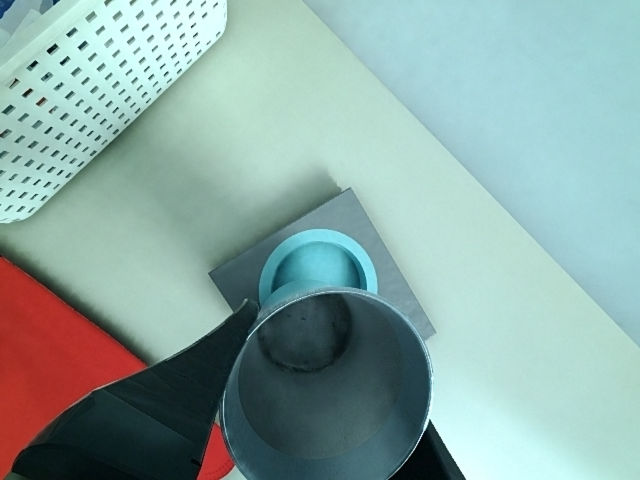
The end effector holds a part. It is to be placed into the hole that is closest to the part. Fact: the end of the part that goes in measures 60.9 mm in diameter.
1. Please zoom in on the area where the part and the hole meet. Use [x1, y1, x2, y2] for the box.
[160, 170, 470, 480]
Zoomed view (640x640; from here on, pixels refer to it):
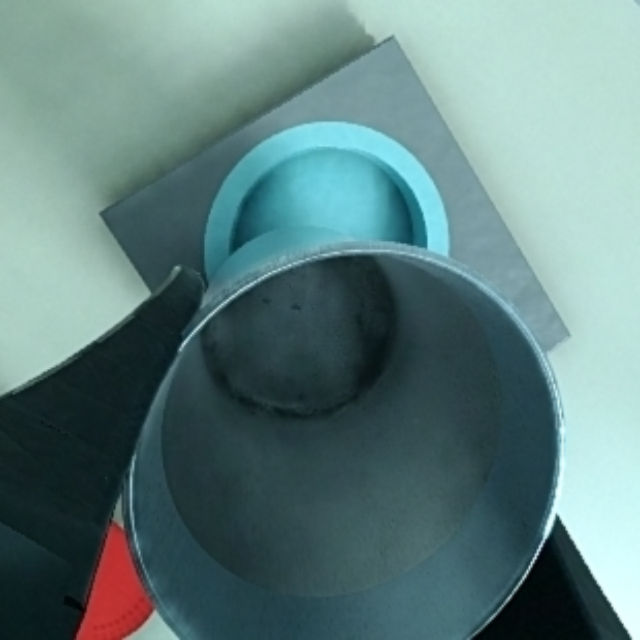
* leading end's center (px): [299, 322]
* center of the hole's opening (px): [332, 246]
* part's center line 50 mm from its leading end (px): [330, 395]
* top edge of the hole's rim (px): [332, 145]
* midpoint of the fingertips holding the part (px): [338, 398]
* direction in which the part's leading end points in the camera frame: [-0.18, -0.02, 0.98]

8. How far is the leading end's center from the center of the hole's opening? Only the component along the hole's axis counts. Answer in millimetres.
Unclear when looking along the axis: roughly 4 to 24 mm. A look from the side would settle it.
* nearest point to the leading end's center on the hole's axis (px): [339, 251]
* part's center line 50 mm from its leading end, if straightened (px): [335, 383]
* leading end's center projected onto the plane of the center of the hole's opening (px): [294, 313]

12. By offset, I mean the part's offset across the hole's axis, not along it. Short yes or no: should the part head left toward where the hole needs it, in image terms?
No

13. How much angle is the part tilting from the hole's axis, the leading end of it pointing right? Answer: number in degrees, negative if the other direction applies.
1

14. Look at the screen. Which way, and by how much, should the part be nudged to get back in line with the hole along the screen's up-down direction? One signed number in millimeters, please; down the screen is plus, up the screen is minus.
-21 mm

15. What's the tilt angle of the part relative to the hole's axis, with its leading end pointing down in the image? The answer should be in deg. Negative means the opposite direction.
-3

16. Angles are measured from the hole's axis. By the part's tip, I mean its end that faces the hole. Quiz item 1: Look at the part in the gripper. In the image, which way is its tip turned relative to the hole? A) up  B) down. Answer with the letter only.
A
